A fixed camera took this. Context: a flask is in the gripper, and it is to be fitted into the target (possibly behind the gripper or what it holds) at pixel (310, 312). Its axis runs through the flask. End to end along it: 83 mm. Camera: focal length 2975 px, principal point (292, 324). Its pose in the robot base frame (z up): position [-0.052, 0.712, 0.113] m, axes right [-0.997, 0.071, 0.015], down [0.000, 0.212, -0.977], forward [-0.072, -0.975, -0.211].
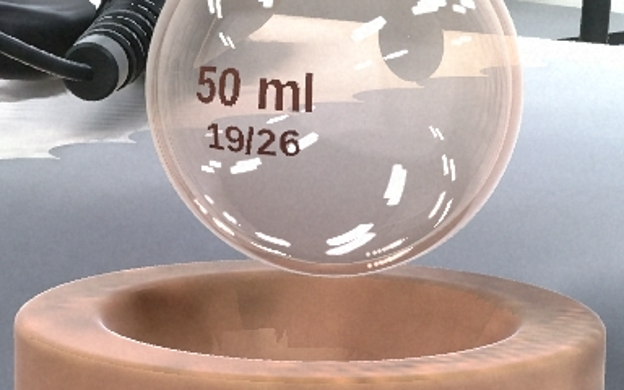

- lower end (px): (333, 272)
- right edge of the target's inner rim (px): (521, 316)
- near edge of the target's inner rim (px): (308, 359)
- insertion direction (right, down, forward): [-0.01, 0.98, 0.21]
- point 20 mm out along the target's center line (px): (312, 165)
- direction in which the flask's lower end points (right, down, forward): [0.00, 0.97, 0.24]
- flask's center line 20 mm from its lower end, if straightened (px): (335, 126)
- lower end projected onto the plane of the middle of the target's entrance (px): (332, 305)
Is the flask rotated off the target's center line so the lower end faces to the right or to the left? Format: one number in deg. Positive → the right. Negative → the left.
1
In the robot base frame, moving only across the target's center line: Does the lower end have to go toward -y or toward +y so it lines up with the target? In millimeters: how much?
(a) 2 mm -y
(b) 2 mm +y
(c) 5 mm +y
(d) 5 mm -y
c
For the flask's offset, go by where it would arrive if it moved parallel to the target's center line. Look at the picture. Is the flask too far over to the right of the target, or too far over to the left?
right
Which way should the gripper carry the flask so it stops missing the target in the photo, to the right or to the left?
It should carry it to the left.
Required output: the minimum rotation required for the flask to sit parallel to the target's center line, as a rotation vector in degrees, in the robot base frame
[2, -1, 0]
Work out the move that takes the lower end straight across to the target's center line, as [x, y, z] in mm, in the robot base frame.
[3.4, 5.2, 0.0]
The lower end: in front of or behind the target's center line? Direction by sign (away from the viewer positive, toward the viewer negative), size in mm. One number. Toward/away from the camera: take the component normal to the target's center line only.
5
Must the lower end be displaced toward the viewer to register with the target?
yes
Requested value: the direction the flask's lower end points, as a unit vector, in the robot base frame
[-0.01, -0.03, -1.00]
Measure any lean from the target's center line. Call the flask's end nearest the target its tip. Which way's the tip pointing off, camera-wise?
Away from the camera.
